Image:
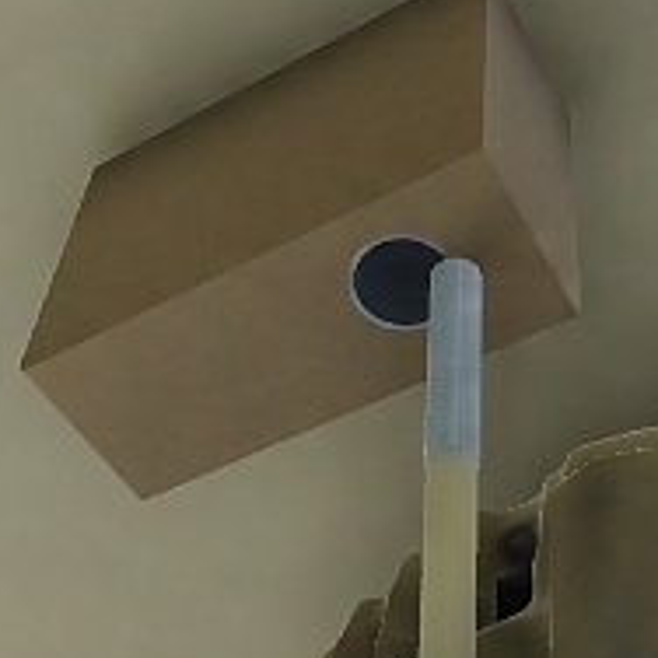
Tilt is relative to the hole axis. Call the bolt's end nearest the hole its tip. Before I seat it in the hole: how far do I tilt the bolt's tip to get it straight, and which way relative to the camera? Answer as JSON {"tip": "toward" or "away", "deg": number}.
{"tip": "away", "deg": 7}
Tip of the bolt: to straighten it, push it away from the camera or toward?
Away
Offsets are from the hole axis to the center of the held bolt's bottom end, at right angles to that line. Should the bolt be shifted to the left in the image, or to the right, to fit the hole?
It should be shifted to the left.
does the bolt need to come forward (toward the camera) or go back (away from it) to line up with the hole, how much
back, 2.5 mm
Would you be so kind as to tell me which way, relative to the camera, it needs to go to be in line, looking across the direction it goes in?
Away from the camera
